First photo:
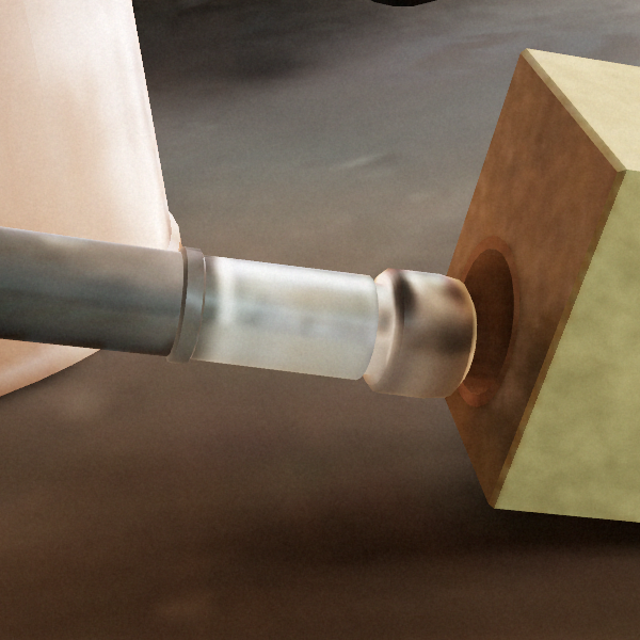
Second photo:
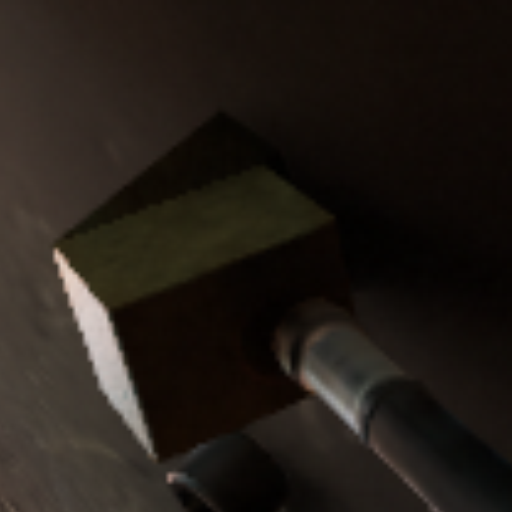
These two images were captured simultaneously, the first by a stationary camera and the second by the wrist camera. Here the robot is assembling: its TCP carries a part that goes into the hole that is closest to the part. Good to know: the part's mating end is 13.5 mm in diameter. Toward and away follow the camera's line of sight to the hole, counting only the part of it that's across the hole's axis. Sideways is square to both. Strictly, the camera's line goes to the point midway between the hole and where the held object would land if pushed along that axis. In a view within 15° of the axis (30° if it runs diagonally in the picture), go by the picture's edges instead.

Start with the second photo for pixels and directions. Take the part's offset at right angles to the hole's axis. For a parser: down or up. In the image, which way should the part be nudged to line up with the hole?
down
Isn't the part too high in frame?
Yes
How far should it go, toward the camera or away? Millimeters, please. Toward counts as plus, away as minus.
+1.7 mm
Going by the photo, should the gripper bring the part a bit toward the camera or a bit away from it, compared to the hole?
A bit toward the camera, 1.7 mm.
